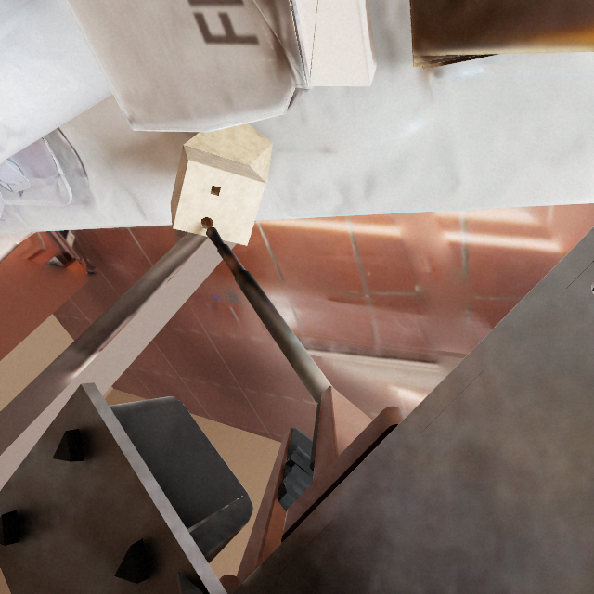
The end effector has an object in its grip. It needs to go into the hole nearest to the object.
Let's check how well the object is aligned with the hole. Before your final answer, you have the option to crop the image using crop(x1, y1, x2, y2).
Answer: crop(160, 190, 260, 290)
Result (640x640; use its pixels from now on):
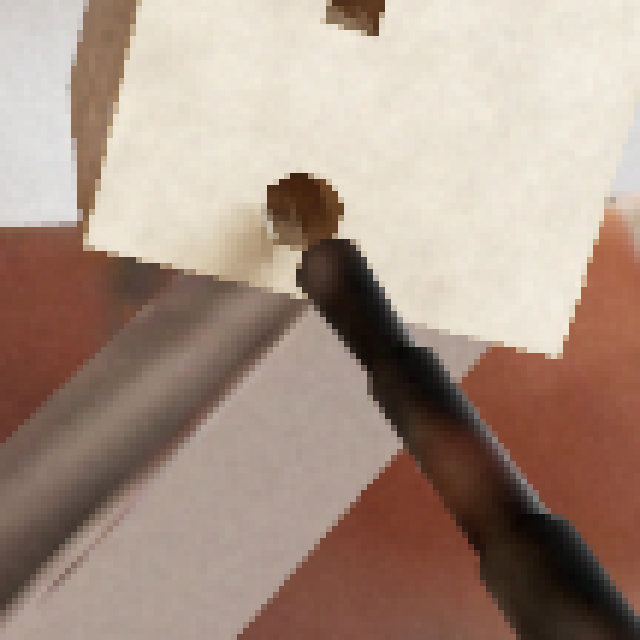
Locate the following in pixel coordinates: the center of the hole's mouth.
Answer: (302, 212)
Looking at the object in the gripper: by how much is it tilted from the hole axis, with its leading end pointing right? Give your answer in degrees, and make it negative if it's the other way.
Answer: -10
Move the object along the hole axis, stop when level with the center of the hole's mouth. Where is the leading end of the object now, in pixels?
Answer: (315, 226)
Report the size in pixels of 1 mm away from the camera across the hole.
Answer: 10.6
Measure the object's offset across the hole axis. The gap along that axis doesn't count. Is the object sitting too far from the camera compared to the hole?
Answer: Yes
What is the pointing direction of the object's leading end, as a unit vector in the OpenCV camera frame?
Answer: [-0.48, -0.59, 0.65]
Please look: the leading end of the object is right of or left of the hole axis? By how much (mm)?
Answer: Right, 0.8 mm
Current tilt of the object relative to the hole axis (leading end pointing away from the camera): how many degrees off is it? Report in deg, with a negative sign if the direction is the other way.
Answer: -14
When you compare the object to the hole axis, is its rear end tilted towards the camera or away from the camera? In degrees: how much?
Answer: Away, 14 degrees
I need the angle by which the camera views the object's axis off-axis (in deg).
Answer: 35 degrees
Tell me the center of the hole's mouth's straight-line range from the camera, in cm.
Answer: 24.6 cm
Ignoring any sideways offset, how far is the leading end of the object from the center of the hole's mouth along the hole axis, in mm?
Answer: 10.6 mm
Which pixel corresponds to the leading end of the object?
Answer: (327, 265)
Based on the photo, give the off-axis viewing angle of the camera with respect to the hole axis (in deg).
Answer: 19 degrees
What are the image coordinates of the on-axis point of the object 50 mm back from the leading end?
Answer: (546, 583)
